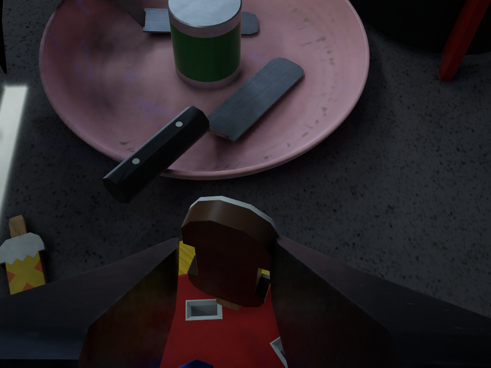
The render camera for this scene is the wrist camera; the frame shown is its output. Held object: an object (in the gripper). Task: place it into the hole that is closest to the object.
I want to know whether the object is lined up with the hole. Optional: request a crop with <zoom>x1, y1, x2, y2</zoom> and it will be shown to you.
<zoom>170, 218, 320, 368</zoom>
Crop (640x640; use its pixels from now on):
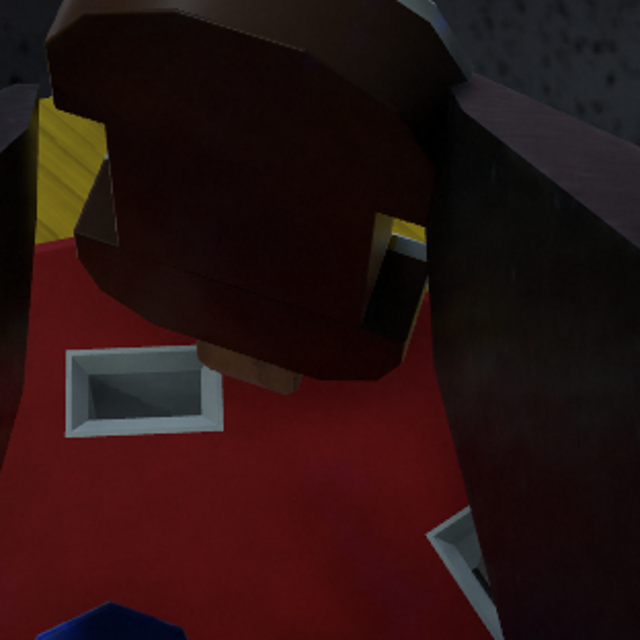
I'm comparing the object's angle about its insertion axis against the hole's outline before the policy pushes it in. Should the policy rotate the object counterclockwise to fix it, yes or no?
Yes.
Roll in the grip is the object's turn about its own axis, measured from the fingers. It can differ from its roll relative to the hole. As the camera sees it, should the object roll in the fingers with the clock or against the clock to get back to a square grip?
against the clock
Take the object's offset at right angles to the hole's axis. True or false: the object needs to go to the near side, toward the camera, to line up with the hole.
False
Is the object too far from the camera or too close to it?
Too close to the camera, by 2.6 mm.
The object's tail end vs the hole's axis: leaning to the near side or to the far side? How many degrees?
0.6 degrees to the far side
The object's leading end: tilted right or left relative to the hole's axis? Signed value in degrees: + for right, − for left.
-0.5
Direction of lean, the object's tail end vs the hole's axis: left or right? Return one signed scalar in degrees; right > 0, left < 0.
0.5
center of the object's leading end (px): (251, 375)
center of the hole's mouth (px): (144, 390)
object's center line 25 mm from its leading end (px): (254, 265)
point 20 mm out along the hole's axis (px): (133, 312)
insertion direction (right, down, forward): [-0.03, 0.53, 0.85]
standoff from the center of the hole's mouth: 9.2 mm
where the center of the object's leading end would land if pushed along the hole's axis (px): (251, 409)
